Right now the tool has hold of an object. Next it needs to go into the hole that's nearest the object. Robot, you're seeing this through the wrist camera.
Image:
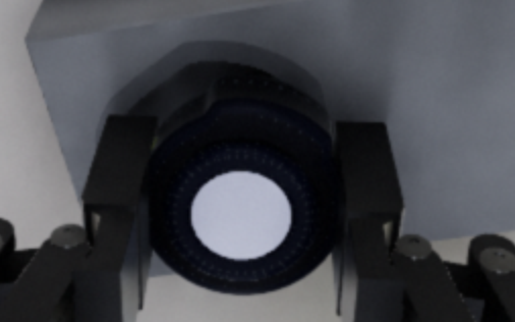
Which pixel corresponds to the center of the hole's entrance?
[218, 152]
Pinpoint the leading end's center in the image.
[245, 169]
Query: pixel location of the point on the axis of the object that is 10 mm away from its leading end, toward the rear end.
[243, 202]
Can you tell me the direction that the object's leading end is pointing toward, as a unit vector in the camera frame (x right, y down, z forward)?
[0.03, -0.34, 0.94]
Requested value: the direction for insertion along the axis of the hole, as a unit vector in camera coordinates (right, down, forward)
[0.02, -0.48, 0.88]
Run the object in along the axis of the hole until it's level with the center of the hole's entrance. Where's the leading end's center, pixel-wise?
[245, 150]
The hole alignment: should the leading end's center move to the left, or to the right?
Left
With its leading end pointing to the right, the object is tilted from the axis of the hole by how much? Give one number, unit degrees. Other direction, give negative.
+1
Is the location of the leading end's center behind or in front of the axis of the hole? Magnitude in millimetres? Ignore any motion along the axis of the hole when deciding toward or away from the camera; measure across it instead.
In front, 0.6 mm
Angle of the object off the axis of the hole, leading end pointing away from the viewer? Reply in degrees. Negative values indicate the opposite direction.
+9
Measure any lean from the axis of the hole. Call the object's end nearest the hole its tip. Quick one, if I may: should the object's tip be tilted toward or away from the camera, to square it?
Toward
